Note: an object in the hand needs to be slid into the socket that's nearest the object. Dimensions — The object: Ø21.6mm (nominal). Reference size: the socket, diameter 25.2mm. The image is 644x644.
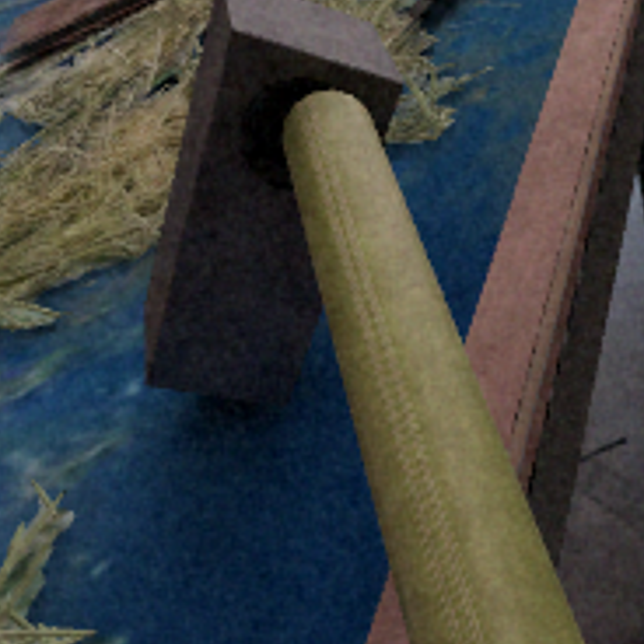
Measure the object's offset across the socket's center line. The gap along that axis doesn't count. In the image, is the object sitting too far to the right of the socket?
Yes
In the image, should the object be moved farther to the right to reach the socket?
No
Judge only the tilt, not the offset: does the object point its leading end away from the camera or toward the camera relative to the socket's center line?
toward
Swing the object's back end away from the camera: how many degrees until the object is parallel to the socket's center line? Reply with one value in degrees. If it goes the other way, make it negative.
-3
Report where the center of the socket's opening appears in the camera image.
(300,137)
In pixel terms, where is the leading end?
(328,135)
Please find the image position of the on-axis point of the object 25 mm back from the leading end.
(346,190)
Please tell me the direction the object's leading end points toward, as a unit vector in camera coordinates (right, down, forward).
[-0.24, -0.70, 0.68]
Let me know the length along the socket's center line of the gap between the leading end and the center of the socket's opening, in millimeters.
3.9 mm
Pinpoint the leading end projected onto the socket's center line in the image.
(302,144)
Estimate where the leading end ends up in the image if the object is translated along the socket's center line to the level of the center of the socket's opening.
(326,128)
